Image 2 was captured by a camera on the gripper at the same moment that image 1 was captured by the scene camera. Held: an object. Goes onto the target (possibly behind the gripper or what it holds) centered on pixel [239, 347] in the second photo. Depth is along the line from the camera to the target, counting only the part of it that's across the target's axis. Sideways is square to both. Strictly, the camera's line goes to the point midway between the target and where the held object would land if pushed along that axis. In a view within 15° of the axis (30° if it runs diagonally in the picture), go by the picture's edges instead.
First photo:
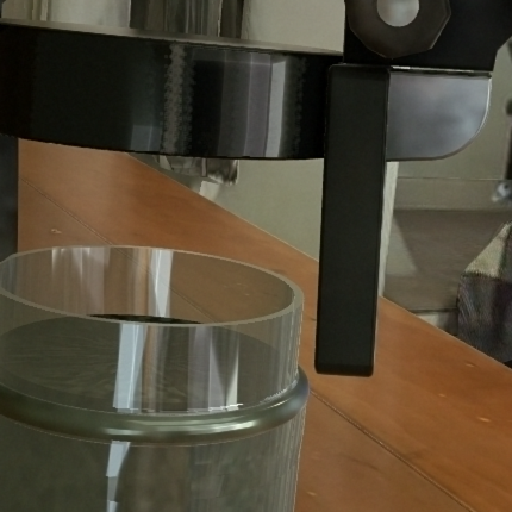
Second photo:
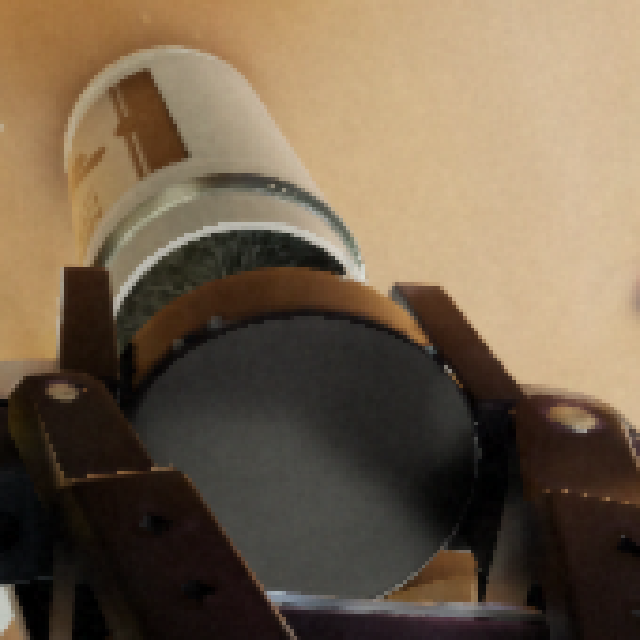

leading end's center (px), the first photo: [162, 136]
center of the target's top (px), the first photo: [148, 281]
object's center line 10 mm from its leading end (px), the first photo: [166, 54]
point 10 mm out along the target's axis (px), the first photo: [153, 205]
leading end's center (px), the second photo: [270, 424]
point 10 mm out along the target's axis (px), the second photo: [253, 383]
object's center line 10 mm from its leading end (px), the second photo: [286, 467]
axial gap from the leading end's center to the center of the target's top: 19 mm
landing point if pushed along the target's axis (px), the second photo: [243, 350]
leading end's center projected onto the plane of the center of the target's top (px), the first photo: [152, 283]
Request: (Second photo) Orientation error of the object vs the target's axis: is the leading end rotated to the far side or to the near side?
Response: far side
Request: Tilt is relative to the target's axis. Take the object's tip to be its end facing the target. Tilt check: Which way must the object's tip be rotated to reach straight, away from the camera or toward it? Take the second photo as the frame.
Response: The tip must be rotated 3° toward the camera.
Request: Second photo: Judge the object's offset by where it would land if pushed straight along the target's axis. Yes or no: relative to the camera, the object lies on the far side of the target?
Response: Yes
